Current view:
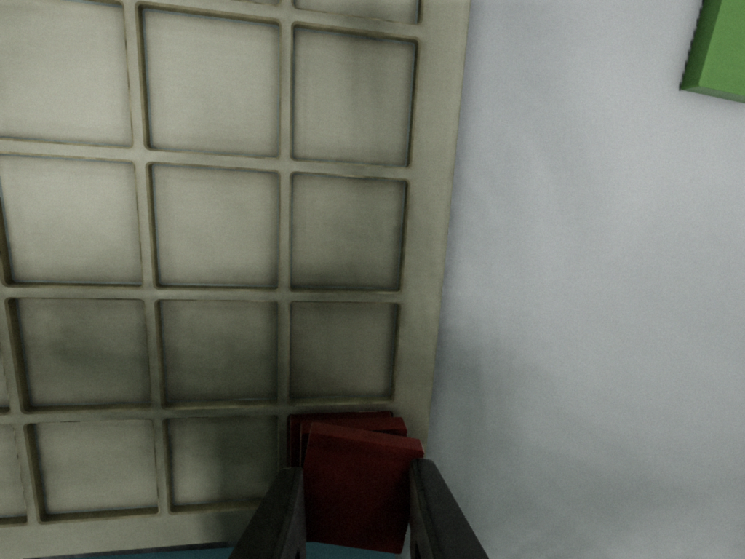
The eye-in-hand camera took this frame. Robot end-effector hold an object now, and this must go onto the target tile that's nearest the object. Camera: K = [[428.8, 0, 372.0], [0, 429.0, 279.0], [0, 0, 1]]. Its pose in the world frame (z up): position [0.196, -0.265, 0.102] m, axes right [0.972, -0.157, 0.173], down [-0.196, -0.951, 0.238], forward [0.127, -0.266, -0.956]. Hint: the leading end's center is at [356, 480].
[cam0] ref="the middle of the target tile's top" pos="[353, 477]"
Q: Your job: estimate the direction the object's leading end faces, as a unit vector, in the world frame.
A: [0.11, -0.13, -0.99]

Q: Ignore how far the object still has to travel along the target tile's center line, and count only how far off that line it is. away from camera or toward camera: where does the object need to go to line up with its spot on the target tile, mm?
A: away from camera, 2.2 mm

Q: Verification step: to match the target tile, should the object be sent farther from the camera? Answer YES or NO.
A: YES

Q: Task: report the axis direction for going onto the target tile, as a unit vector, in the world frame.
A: [0.00, 0.00, -1.00]

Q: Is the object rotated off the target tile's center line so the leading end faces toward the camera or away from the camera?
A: Away

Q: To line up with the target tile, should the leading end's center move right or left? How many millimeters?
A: Left, 0.7 mm

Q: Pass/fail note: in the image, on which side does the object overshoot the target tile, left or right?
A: Right

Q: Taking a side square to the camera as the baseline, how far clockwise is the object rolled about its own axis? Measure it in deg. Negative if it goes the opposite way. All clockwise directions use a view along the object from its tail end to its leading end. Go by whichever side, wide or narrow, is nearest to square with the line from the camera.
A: 12

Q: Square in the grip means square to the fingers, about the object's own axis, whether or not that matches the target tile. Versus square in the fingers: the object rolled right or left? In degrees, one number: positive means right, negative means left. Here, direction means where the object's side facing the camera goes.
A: 12

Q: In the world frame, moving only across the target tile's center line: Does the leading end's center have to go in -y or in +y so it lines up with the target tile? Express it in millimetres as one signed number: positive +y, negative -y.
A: -2.2

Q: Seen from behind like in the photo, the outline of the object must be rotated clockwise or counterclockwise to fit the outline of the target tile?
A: counterclockwise

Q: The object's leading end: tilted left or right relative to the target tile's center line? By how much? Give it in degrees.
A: Right, 6 degrees

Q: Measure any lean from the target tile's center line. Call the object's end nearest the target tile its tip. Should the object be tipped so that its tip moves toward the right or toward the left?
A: Its tip should move toward the left.

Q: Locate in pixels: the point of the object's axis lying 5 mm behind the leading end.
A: [356, 494]

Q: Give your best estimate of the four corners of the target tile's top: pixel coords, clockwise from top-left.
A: [300, 432], [408, 428], [400, 517], [298, 526]

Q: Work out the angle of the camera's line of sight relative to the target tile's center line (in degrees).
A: 39 degrees

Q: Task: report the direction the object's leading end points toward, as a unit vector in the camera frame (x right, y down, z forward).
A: [-0.04, -0.14, 0.99]

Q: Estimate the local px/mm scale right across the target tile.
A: 4.2

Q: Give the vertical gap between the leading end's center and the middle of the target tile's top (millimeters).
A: 4.0 mm

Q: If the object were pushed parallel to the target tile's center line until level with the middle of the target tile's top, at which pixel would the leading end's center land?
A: [354, 469]
